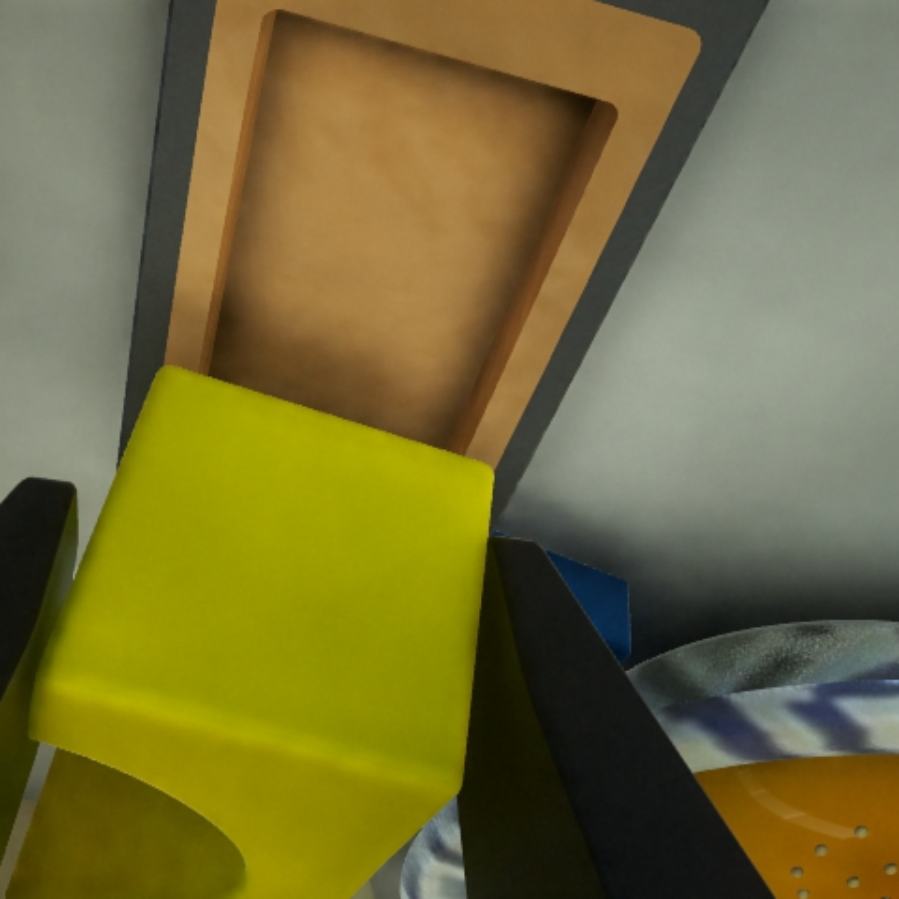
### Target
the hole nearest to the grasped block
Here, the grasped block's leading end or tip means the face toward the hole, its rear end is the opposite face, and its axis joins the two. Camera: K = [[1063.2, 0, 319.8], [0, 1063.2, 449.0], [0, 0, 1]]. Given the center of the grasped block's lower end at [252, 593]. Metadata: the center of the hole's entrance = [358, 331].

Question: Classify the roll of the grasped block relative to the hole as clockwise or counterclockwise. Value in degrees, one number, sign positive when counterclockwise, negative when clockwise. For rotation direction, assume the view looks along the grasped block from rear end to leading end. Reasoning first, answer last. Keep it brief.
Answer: Across its leading end, its midline runs from [113, 552] to [387, 632]
Matched to the hole, that would run from [112, 558] to [390, 627]
So it's rolled about 4° clockwise
=> -4

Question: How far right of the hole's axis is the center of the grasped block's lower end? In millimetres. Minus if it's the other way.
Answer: -4.7

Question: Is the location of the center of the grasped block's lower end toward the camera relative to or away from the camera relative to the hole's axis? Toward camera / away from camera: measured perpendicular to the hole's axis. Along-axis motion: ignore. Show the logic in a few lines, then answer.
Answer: Leading end at [252, 593], hole at [358, 331]
Gap along the axis ≈ 23.5 mm
Pushed straight in, it lands at [290, 440]
Its miss has a component of 121.4 px away from the camera
Scale that way ≈ 6.59 px/mm
Offset = 121.4 / 6.59 = 18.4 mm
=> away

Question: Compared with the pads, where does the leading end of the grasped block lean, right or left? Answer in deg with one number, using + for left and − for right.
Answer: -7

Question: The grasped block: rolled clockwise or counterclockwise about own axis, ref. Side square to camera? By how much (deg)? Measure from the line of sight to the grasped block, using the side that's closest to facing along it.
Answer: clockwise, 6 deg

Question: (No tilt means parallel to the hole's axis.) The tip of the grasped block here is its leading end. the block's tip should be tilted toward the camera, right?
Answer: no

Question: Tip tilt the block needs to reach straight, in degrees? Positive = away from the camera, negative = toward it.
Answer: +4°

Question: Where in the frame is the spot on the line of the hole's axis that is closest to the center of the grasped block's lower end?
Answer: [326, 485]

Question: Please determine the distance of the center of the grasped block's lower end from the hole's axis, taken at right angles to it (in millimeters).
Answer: 19.0 mm
